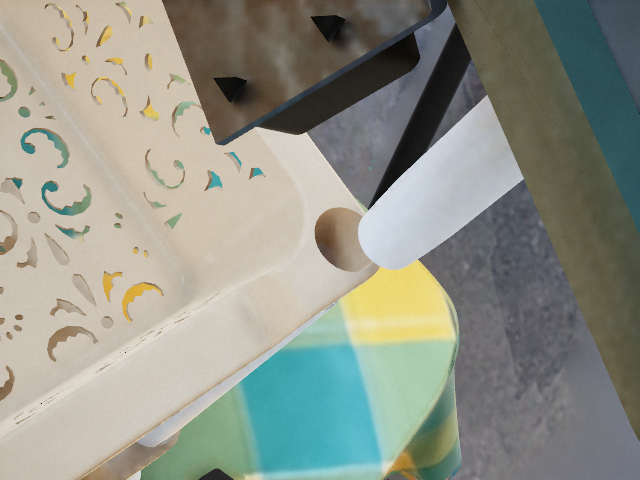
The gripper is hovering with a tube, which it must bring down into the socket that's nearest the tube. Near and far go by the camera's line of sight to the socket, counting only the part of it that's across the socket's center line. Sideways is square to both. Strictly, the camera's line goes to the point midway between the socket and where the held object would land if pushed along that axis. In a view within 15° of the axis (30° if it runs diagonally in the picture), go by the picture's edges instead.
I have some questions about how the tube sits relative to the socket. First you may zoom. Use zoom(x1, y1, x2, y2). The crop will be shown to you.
zoom(280, 80, 570, 370)
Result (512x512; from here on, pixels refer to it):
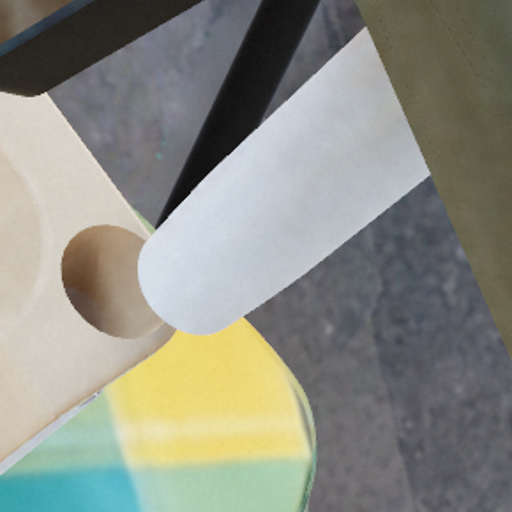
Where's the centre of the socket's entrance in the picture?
[116, 281]
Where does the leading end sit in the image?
[188, 282]
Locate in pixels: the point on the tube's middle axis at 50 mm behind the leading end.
[395, 103]
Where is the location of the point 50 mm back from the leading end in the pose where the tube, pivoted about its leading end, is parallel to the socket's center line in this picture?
[401, 101]
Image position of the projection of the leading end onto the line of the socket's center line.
[145, 256]
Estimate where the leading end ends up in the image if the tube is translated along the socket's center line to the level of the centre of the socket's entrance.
[159, 306]
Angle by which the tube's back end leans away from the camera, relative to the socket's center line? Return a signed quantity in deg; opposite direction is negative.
-1
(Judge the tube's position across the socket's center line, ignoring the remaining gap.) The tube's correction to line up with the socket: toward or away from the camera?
Toward
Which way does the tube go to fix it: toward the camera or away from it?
Toward the camera, 2.6 mm.
